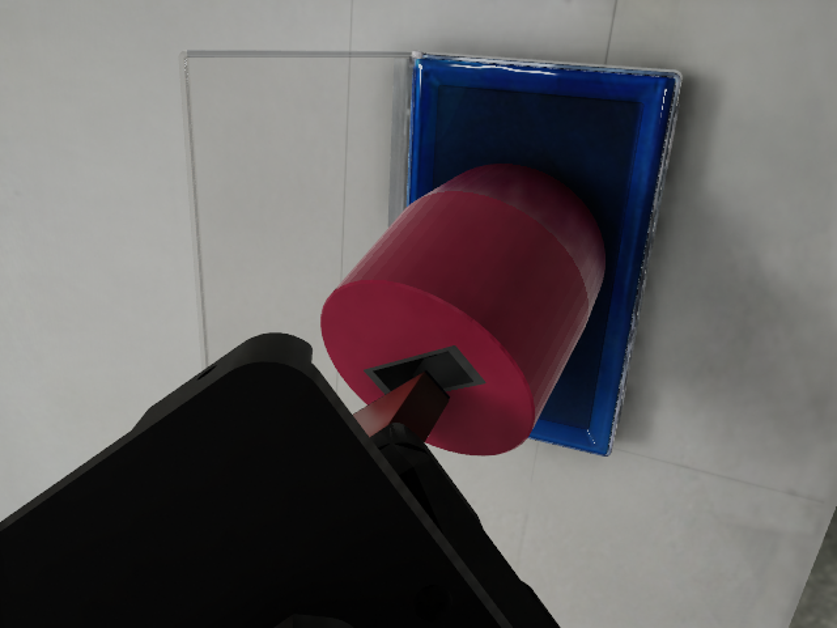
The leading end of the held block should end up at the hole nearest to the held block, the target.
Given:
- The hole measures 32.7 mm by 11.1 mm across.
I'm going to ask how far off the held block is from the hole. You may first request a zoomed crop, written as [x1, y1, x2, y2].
[310, 320, 520, 530]
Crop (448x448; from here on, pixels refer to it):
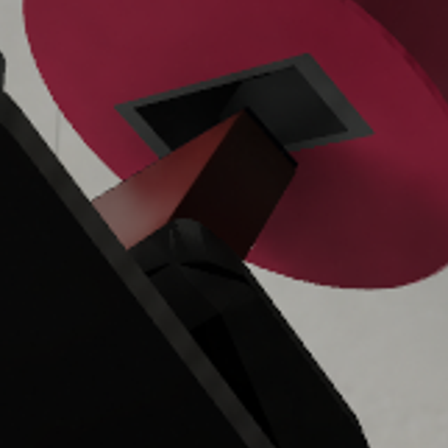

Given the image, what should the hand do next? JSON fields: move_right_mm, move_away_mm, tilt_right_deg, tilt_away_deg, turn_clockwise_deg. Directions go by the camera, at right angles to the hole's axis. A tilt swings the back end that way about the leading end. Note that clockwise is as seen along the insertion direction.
{"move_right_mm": 0.2, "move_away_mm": -7.5, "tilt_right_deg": 0, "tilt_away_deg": 16, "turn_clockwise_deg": 7}

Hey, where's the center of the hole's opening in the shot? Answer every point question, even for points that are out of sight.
(235, 119)

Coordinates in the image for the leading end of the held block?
(190, 182)

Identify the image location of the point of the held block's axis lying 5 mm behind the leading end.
(174, 205)

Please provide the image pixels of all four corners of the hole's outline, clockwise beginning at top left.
(133, 108), (294, 65), (349, 131), (184, 165)

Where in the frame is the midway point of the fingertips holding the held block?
(28, 358)

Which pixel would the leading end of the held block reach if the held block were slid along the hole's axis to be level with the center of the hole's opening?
(217, 143)

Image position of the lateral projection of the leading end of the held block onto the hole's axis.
(209, 158)

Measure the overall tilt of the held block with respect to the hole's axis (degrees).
16°
